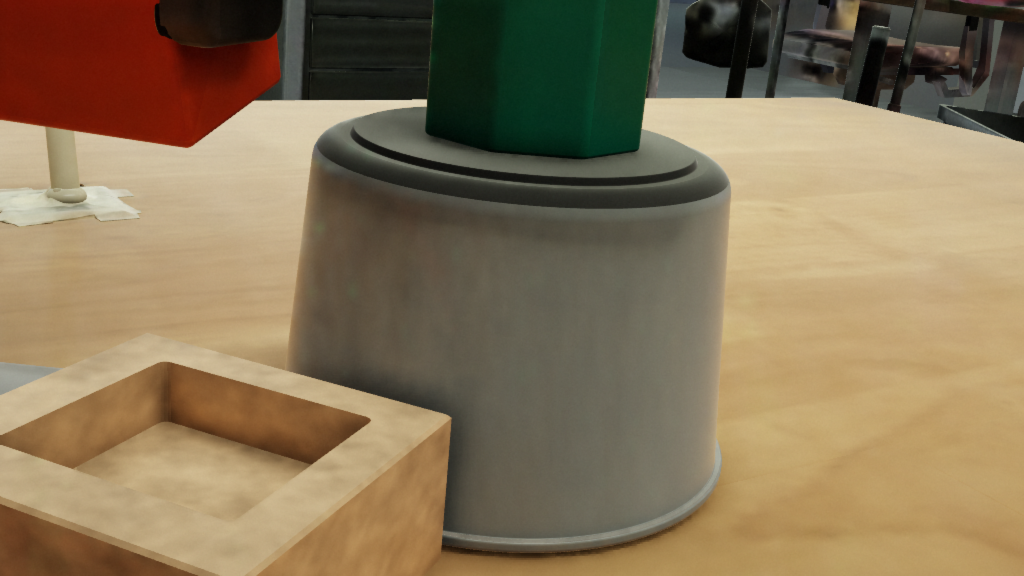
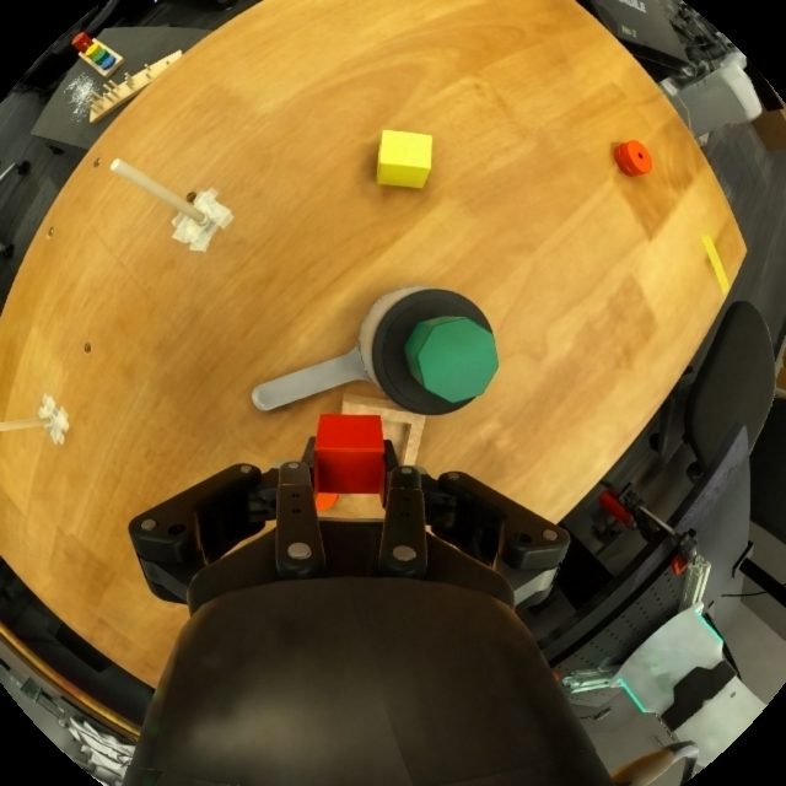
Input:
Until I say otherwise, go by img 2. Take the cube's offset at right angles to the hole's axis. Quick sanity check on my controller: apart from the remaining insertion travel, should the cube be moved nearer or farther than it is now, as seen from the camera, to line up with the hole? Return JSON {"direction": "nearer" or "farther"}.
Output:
{"direction": "farther"}

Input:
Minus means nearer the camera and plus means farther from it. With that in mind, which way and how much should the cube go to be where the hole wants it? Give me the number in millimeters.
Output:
+22.9 mm

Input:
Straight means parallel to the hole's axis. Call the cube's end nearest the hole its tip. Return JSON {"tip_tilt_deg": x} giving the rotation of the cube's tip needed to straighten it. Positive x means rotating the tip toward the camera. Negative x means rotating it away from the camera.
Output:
{"tip_tilt_deg": -12.5}

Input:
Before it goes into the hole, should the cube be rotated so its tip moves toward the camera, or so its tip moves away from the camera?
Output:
It should be rotated so its tip moves away from the camera.

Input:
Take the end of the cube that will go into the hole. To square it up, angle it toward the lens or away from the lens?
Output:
Away from the lens

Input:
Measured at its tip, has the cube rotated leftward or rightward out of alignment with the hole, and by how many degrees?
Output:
Rightward, 1.8°

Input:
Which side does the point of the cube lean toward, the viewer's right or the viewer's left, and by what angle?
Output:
The viewer's right, 1.8°

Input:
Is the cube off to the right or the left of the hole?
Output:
It's off to the left.

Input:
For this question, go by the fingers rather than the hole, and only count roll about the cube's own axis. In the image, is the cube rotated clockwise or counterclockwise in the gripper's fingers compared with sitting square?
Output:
counterclockwise

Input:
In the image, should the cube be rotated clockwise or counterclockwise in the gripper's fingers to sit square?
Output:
clockwise

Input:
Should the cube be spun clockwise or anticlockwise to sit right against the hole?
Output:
clockwise

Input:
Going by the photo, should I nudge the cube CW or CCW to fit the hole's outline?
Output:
Nudge it 7.7° CW.

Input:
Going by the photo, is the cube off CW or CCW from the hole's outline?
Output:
It's off 7.7° CCW.
